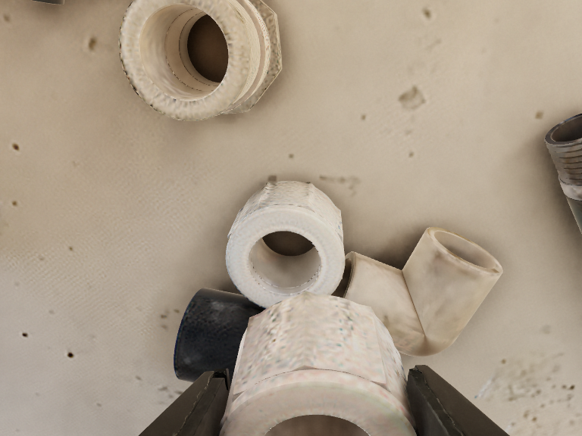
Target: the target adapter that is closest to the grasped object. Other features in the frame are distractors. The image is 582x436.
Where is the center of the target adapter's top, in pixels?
(284, 263)

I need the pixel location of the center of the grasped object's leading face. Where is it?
(316, 358)

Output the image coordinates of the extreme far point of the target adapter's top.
(280, 313)

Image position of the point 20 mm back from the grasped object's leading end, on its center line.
(317, 428)

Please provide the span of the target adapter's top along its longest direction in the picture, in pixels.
120 px

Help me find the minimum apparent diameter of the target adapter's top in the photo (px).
105 px

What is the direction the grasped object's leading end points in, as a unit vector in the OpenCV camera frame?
[0.05, -0.41, 0.91]

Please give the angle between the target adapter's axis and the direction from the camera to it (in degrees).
29.2 deg

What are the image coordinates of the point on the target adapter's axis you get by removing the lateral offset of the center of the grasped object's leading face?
(272, 336)

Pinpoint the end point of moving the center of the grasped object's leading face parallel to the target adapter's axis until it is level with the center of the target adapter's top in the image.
(317, 281)

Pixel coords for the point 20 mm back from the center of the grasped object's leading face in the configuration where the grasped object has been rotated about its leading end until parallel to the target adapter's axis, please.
(315, 427)

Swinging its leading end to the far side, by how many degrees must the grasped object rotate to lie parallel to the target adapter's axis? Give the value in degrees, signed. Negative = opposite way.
1.1

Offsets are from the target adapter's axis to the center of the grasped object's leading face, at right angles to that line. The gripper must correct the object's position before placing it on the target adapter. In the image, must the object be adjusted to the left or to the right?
To the left

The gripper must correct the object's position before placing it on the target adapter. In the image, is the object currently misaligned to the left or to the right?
To the right

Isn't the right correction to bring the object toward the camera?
Yes

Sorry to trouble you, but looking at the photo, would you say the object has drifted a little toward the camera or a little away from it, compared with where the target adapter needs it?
away
